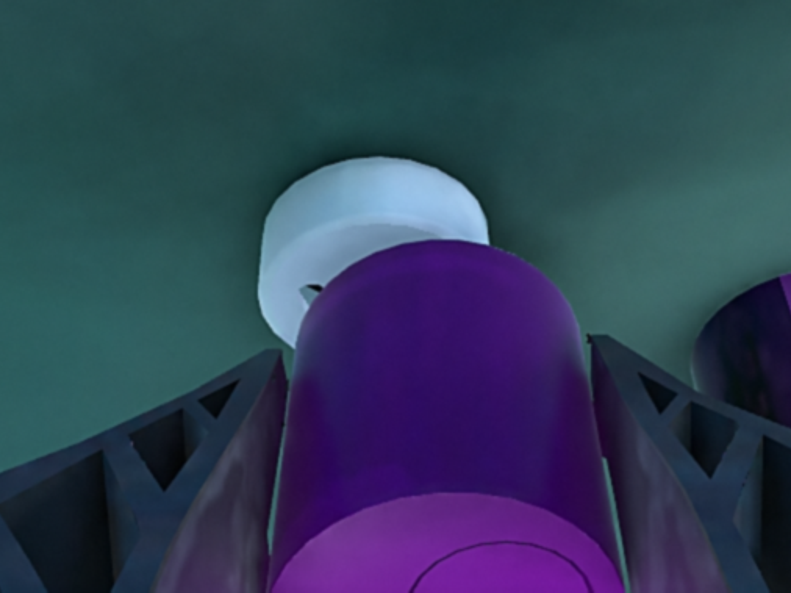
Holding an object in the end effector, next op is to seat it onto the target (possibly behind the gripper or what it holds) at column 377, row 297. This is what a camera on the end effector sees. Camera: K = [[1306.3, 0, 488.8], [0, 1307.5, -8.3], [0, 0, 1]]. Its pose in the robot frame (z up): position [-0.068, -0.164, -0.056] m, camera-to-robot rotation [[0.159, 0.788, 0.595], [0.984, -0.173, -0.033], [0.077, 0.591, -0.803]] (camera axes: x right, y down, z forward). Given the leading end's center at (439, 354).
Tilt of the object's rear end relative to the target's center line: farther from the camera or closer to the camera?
closer

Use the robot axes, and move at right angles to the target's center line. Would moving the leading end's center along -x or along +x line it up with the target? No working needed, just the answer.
-x

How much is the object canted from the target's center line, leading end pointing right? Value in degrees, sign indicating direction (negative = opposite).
1

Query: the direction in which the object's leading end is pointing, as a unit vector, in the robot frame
[0.19, -0.01, -0.98]

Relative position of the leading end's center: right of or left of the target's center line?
right

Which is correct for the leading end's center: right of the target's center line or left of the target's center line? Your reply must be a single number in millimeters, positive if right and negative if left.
5.8

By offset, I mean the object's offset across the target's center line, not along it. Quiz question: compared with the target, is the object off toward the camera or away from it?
Away from it

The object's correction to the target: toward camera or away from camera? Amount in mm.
Toward camera, 2.4 mm.

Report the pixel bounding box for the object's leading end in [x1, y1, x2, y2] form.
[295, 237, 580, 461]

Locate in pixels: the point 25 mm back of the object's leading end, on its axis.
(445, 570)

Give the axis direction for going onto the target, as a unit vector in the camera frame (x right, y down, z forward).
[-0.08, -0.59, 0.80]

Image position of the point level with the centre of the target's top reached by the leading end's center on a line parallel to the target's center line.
(436, 311)

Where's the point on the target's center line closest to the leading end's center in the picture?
(377, 341)
